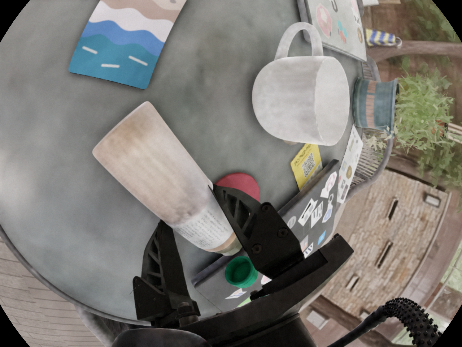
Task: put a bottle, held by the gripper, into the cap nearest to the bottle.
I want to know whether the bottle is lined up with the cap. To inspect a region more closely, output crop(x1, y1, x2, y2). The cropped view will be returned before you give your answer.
crop(120, 170, 280, 330)
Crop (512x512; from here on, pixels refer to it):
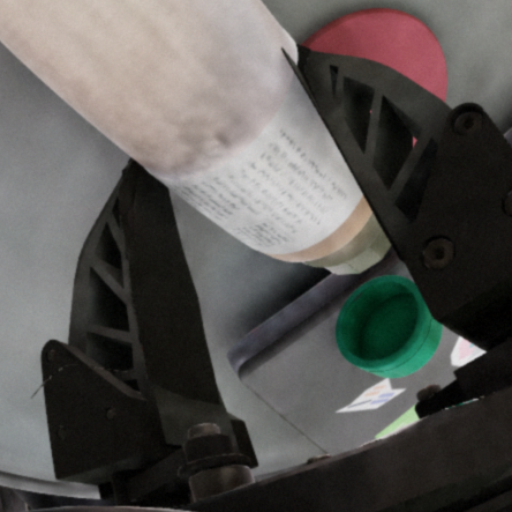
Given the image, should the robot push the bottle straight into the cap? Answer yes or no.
No. Tilt the bottle's tail end 7° farther from the camera, pivoting on its leading end. Move the bottle 20.6 mm down in the image and 8.5 mm closer to the camera. Then guide it straight in.
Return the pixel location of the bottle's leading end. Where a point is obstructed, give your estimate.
(353, 231)
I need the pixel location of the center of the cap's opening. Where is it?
(378, 320)
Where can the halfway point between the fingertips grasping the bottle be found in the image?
(211, 83)
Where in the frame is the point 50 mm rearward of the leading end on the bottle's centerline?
(278, 162)
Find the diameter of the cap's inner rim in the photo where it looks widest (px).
86 px
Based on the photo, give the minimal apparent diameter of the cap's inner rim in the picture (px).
68 px
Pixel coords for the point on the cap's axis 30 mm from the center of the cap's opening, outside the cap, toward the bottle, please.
(336, 289)
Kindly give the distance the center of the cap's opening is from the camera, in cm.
23.6 cm
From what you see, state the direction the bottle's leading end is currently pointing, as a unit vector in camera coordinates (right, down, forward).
[0.46, 0.67, 0.58]
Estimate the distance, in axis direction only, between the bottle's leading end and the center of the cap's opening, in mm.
34.3 mm
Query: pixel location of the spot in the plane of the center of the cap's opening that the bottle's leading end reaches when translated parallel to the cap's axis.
(398, 270)
